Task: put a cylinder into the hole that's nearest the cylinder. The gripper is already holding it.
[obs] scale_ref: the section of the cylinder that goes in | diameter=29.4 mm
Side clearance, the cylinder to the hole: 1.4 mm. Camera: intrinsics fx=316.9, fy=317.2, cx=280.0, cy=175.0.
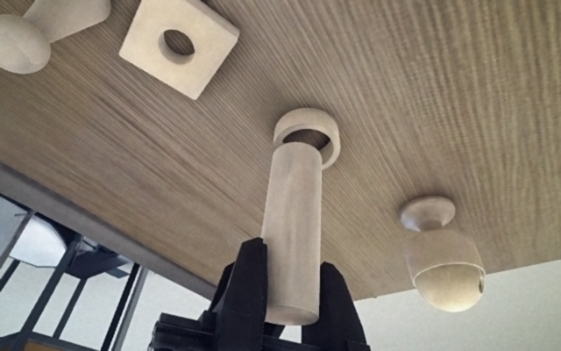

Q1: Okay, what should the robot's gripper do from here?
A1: Swing the cylinder's tail end 3.1 degrees to the right and 4.9 degrees nearer to the camera, pivoting on its leading end. Move the cylinder 6 mm to the right. Then push it straight in.

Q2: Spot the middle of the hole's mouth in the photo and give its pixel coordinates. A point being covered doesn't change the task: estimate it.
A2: (306, 150)

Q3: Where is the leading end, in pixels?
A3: (297, 158)

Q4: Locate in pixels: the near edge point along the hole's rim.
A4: (306, 129)

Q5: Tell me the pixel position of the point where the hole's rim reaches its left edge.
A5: (279, 150)

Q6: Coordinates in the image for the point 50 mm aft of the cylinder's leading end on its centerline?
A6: (291, 232)

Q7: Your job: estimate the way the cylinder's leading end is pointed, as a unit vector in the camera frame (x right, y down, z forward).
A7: [0.09, -0.78, 0.61]

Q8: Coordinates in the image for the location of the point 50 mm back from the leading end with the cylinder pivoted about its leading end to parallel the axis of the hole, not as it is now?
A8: (296, 228)

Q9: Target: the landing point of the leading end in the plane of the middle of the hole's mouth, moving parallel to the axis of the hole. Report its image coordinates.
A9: (297, 150)
